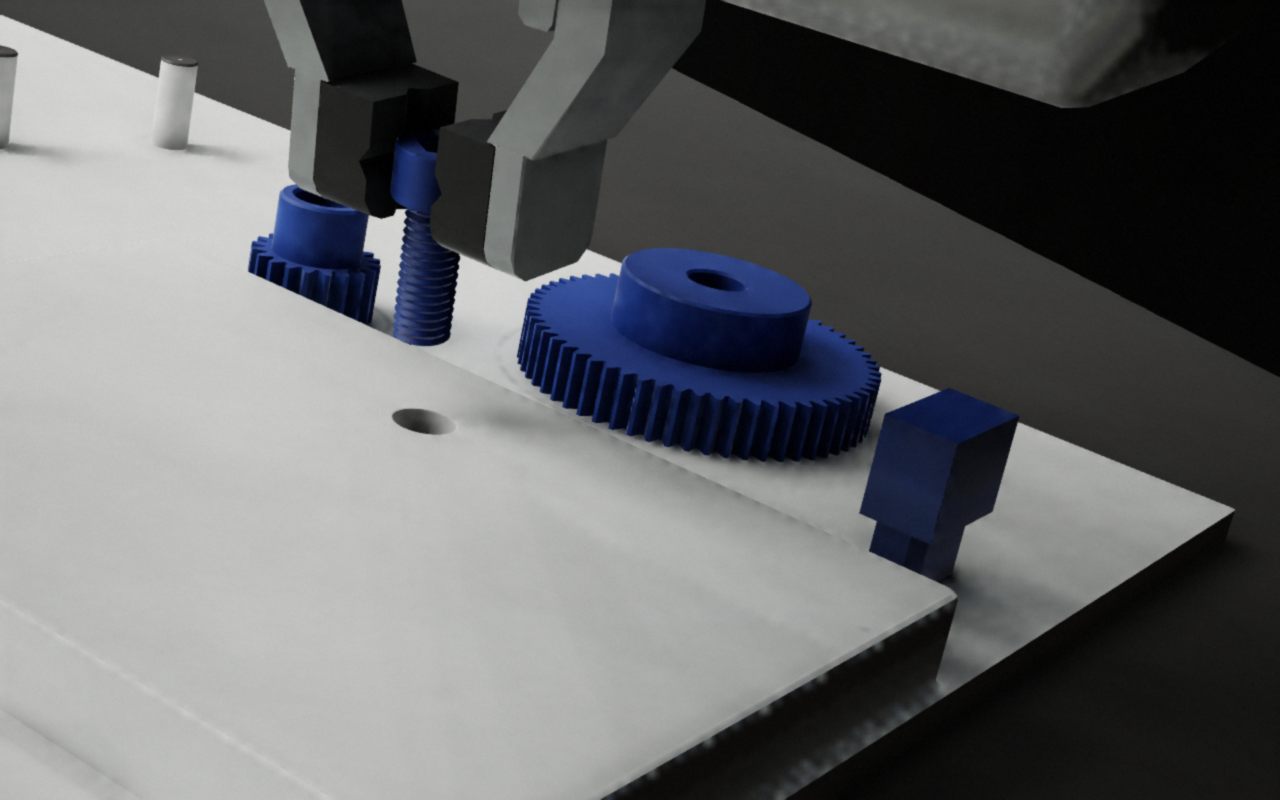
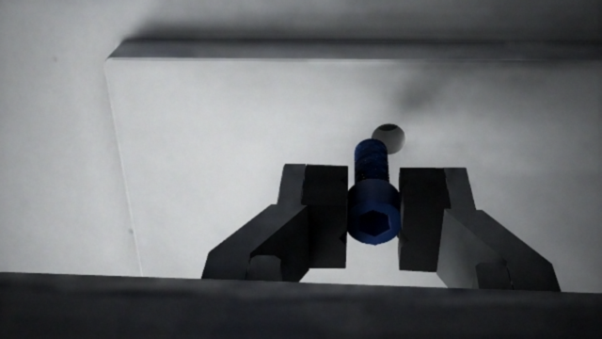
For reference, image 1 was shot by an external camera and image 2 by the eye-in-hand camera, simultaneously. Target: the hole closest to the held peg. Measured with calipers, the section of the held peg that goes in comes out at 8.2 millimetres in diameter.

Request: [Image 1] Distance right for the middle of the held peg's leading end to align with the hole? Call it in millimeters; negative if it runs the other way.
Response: 2.6
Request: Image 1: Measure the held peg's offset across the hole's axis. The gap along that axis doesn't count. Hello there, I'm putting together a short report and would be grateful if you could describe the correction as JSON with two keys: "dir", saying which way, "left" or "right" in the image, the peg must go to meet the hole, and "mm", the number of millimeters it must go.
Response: {"dir": "right", "mm": 2.6}
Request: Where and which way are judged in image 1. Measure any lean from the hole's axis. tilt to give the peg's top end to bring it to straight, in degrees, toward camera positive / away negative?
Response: -5.2°
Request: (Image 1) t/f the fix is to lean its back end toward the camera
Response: false
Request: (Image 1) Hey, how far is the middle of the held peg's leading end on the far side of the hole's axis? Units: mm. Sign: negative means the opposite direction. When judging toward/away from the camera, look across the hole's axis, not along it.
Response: 4.8
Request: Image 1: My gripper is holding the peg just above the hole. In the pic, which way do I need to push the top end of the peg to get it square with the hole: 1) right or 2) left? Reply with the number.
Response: 1
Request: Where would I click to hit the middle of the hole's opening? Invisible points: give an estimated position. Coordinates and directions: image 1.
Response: [424, 420]
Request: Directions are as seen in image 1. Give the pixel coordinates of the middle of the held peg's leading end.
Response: [421, 334]
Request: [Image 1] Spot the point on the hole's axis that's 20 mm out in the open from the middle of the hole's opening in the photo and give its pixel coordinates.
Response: [448, 287]
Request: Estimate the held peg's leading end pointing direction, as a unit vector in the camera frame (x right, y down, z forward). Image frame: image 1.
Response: [-0.15, 0.89, 0.43]
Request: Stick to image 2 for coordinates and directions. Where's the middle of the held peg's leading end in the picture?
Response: [370, 151]
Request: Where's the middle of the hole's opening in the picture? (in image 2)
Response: [388, 139]
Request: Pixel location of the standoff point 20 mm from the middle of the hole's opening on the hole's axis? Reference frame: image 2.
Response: [391, 176]
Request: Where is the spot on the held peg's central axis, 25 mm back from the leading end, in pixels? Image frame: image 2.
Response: [373, 213]
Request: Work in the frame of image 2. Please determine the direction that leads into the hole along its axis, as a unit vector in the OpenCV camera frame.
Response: [0.08, -0.49, 0.87]
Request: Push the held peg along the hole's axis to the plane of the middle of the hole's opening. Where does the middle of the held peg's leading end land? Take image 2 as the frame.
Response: [370, 131]
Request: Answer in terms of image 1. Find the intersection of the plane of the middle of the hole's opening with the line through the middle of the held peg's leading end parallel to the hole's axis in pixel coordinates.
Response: [408, 405]
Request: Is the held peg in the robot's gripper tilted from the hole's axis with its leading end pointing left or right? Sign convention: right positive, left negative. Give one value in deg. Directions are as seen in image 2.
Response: -0.4
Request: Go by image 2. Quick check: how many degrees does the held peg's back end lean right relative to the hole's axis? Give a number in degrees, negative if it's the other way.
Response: 0.4
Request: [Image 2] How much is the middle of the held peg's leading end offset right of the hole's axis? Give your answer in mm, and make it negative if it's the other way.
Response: -4.8
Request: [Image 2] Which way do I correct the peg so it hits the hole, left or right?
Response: right
